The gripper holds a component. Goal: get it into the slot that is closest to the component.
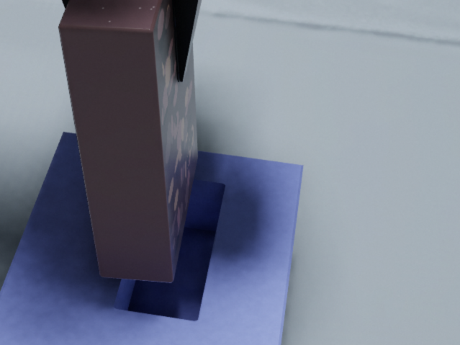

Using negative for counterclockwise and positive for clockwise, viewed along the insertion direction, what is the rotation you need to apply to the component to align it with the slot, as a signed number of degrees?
+2°
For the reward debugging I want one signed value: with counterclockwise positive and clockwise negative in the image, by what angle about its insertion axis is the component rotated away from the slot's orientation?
2°
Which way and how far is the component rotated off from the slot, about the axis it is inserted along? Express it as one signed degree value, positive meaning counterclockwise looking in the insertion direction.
+2°
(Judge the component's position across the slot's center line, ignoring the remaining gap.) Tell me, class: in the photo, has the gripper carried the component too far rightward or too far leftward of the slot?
It has carried it too far leftward.
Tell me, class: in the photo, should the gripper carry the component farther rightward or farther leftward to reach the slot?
It should carry it farther rightward.
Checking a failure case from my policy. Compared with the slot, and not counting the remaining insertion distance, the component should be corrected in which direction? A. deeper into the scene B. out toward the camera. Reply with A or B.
B
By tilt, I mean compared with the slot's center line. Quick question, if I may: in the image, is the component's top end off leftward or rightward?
It is off 4° leftward.
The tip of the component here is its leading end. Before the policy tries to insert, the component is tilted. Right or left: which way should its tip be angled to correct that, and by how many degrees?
Left, 4 degrees
